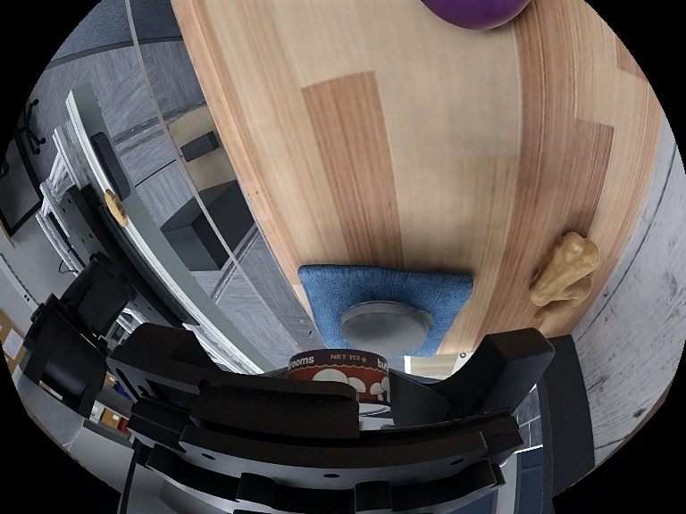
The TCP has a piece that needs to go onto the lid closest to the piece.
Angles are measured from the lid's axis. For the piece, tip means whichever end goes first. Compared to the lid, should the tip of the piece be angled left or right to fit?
Right.
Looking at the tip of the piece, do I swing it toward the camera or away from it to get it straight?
Away
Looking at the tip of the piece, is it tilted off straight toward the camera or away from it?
Toward
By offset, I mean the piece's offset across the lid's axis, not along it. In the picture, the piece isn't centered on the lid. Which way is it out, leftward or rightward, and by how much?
Leftward, 27.4 mm
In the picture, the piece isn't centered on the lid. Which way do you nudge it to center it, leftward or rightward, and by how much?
Rightward, 27.4 mm
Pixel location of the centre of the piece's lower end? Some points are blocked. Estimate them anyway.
[338, 366]
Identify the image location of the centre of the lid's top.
[383, 337]
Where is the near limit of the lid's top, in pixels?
[390, 313]
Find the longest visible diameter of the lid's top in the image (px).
87 px
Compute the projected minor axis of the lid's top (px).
42 px
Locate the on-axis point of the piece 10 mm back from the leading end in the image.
[338, 380]
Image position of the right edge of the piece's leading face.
[387, 365]
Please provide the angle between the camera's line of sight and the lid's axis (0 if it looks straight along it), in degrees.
61 degrees
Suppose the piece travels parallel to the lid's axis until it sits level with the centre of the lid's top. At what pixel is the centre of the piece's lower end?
[345, 331]
